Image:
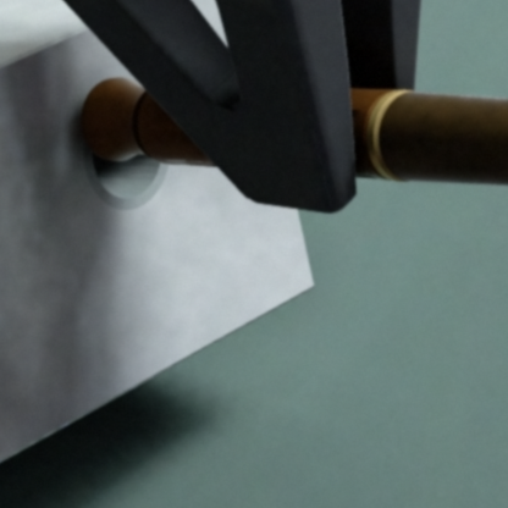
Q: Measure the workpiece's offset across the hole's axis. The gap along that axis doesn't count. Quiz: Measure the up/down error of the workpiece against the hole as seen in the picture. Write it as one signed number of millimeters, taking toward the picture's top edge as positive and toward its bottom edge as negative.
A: +3 mm

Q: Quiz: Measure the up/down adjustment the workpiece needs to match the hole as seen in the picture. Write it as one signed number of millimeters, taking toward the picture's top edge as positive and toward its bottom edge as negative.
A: -3 mm

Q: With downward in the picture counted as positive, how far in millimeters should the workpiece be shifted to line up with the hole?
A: +3 mm

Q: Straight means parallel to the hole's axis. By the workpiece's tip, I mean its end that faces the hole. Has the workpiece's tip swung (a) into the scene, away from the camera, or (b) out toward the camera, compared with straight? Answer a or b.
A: a

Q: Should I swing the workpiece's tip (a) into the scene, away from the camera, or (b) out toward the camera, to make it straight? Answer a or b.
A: b

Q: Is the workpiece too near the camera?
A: Yes

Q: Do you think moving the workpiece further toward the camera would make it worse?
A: Yes

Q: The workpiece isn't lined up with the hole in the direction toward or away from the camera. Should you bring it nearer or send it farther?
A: Farther
